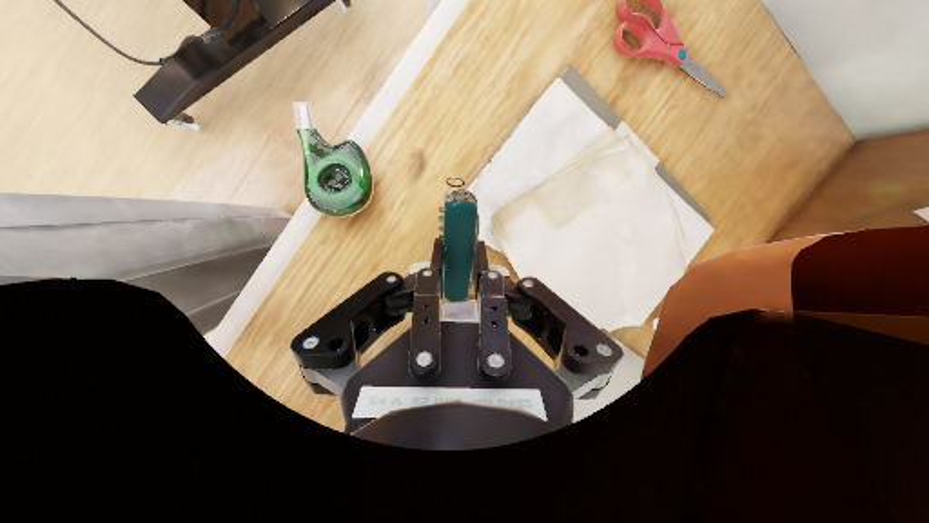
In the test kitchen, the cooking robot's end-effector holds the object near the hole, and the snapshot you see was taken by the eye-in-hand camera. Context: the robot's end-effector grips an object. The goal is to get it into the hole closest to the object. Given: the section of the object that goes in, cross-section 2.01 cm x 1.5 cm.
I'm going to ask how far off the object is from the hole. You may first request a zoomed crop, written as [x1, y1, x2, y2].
[360, 190, 550, 380]
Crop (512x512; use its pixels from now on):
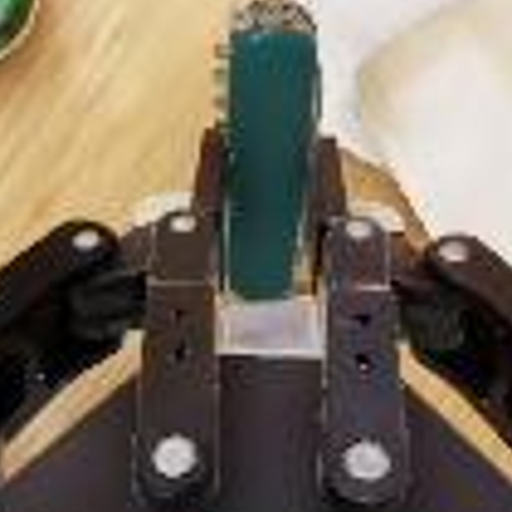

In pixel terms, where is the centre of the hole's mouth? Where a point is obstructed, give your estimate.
(272, 332)

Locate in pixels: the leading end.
(259, 285)

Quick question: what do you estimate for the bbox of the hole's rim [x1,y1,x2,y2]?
[224, 298, 323, 369]

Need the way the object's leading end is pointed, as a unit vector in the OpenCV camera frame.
[-0.05, 0.72, 0.70]

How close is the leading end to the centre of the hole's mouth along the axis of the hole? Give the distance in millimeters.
6.1 mm

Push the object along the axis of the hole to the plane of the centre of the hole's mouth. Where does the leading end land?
(259, 298)

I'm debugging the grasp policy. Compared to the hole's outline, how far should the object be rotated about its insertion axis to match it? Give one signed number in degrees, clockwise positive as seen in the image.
-12°

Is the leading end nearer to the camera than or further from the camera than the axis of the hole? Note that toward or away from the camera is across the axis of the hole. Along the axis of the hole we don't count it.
Further

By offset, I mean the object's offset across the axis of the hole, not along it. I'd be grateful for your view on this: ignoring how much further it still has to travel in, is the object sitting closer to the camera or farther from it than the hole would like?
farther

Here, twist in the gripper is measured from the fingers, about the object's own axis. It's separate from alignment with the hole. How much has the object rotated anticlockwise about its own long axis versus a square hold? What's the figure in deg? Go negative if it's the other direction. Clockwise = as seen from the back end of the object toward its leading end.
-1
